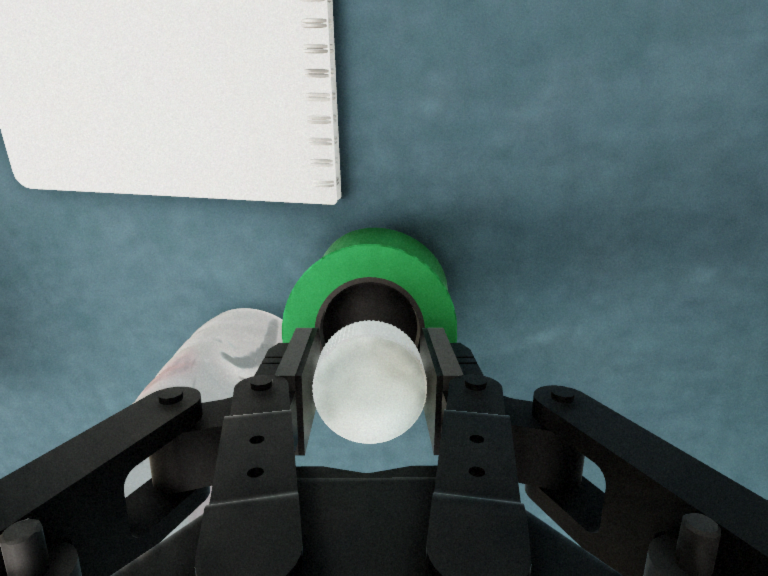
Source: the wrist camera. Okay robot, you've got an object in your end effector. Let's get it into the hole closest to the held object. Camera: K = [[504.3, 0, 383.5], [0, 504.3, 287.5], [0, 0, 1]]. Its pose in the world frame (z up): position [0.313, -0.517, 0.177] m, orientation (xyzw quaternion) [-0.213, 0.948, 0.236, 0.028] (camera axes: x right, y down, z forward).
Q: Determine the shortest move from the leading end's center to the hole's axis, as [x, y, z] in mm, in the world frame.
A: [4.1, -7.7, -3.5]
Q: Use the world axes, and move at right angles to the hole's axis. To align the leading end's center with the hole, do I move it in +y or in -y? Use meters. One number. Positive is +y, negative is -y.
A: -0.008
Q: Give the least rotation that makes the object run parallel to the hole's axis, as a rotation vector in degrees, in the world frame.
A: [4, 2, 1]
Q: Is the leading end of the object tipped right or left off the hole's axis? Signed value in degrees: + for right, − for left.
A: 0
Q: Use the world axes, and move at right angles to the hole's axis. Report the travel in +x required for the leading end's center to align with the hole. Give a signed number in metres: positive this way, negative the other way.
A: 0.004
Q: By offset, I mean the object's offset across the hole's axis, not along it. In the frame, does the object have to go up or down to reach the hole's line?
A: It has to go up in the frame.
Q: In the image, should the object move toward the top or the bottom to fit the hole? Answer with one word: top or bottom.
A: top
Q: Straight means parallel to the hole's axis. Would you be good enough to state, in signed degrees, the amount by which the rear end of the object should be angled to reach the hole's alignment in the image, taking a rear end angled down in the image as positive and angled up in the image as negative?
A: -5°
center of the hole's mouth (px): (369,332)
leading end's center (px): (370,371)
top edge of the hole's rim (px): (369,282)
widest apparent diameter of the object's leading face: 105 px
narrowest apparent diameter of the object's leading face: 101 px
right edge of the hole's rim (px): (419,332)
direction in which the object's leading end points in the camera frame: [-0.02, -0.15, 0.99]
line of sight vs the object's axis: 18°
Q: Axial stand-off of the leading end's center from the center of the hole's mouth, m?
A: Can't tell exactly from nearly end-on: probably 0.016 to 0.034 m. A look from the side would settle it.
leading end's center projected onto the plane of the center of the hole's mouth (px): (370,358)
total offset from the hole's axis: 0.009 m
